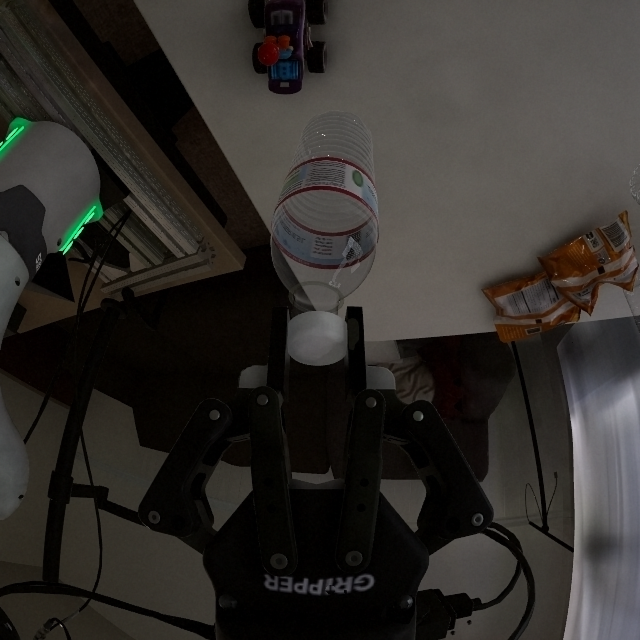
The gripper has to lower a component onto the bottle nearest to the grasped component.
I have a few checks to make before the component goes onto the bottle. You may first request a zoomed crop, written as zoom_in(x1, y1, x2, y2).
zoom_in(260, 280, 360, 380)
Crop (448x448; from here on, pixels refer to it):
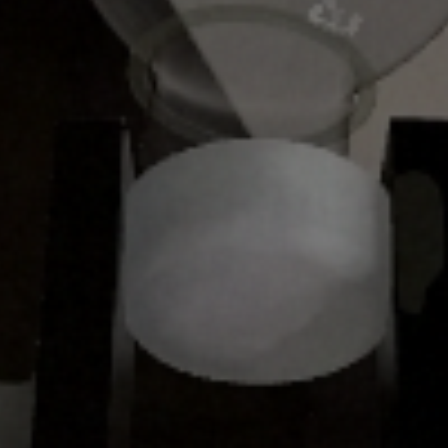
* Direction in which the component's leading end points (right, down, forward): [0.01, -0.79, 0.61]
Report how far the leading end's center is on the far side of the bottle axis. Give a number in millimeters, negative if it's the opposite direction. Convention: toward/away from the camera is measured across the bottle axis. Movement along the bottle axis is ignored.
-3
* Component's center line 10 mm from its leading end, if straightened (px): [248, 311]
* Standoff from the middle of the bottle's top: 9 mm
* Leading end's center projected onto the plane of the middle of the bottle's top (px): [266, 151]
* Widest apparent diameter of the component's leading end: 277 px
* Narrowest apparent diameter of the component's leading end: 164 px
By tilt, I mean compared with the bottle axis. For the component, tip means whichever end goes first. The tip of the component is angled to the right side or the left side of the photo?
It is angled to the left side.
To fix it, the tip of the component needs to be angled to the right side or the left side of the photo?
It needs to be angled to the right side.
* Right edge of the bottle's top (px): [346, 177]
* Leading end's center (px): [258, 223]
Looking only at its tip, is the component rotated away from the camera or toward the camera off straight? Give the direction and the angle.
Away from the camera, 7°
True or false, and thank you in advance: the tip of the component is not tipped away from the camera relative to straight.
False
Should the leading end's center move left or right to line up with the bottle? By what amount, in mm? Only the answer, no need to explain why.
Left, 2 mm
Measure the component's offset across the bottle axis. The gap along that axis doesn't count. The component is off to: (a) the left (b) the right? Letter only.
b
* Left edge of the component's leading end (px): [119, 215]
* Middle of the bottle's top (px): [241, 164]
